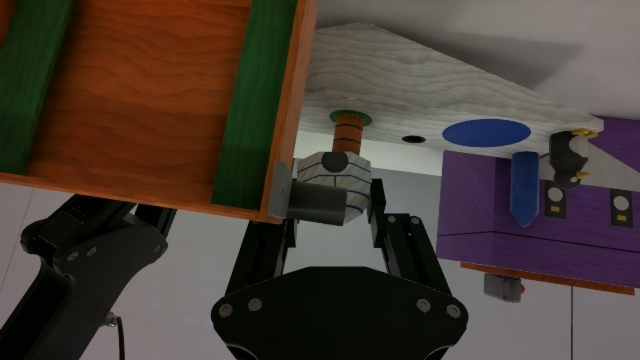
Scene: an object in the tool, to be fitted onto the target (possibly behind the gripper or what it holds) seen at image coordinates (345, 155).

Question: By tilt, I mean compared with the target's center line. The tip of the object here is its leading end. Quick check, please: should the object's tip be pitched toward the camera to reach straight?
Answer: Yes
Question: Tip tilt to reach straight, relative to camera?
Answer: 11° toward the camera.
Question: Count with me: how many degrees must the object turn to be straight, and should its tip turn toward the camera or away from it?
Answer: 11 degrees, toward the camera.
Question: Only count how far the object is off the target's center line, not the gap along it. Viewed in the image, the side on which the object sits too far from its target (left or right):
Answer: Left
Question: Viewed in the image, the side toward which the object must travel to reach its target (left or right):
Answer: Right
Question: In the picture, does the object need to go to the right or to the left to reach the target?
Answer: It needs to go to the right.
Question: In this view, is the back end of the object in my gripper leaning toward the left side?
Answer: No
